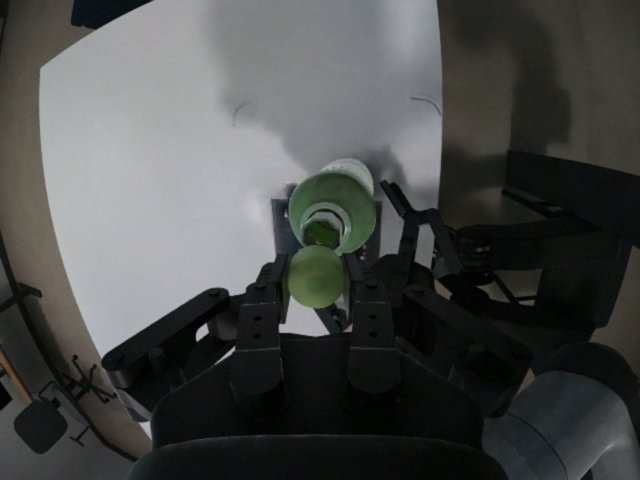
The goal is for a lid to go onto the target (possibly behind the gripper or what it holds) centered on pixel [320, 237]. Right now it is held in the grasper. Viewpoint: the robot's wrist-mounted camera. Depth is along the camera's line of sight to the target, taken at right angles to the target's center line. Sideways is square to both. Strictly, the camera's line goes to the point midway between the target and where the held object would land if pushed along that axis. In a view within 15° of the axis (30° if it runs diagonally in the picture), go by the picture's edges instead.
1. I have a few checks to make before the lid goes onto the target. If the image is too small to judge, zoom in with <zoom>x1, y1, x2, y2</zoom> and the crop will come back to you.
<zoom>240, 180, 390, 330</zoom>
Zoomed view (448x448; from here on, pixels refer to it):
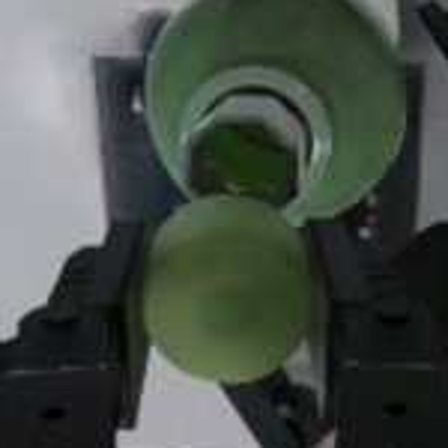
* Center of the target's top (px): [240, 171]
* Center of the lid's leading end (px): [227, 270]
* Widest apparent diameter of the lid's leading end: 158 px
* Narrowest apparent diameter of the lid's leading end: 145 px
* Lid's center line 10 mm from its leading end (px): [227, 292]
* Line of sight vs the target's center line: 21 degrees
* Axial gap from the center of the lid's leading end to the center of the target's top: 14 mm
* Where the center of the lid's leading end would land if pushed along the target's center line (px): [240, 239]
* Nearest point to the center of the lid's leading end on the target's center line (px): [227, 197]

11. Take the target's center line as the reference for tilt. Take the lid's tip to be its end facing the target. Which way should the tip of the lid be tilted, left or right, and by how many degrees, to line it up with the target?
Right, 8 degrees

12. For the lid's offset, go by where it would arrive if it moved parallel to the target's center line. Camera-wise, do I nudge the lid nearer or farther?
nearer

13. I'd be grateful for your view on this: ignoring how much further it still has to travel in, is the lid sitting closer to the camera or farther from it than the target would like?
farther

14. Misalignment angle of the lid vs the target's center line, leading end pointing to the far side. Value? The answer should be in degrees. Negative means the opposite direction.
+6
